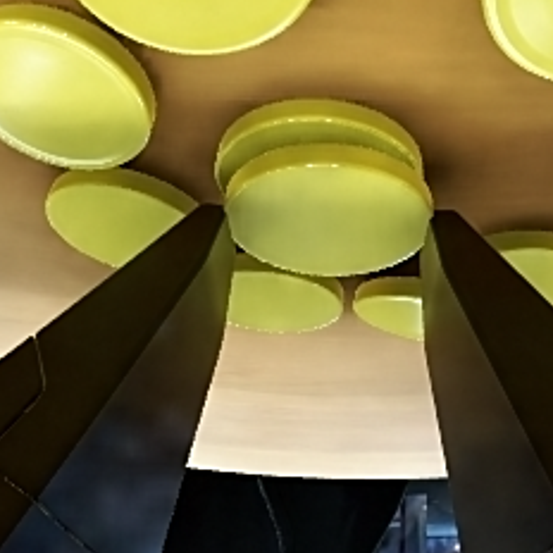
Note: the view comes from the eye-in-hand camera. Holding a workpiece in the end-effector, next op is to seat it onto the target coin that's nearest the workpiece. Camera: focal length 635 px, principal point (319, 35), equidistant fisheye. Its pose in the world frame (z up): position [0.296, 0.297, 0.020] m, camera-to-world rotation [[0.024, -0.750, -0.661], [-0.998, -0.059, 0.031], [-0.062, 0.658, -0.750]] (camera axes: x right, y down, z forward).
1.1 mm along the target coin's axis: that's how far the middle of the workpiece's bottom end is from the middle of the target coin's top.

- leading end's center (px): (328, 206)
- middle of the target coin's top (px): (317, 187)
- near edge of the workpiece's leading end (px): (334, 140)
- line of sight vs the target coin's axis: 55 degrees
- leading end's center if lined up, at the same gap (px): (317, 194)
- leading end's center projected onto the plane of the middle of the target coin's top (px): (329, 199)
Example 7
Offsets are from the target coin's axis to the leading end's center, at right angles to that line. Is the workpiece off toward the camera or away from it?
away
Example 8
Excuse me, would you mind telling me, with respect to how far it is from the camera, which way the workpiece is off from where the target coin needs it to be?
Too far from the camera
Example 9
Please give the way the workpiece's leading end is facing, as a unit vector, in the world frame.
[-0.01, 0.02, -1.00]
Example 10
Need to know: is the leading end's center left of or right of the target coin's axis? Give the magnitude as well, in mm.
2 mm right
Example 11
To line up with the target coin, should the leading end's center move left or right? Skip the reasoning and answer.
left
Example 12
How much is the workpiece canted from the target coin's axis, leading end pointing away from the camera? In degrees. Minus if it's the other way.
+1
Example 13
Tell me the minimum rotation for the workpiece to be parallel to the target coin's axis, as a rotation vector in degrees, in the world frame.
[-1, -1, 0]
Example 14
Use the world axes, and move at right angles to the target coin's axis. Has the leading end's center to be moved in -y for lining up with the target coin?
no
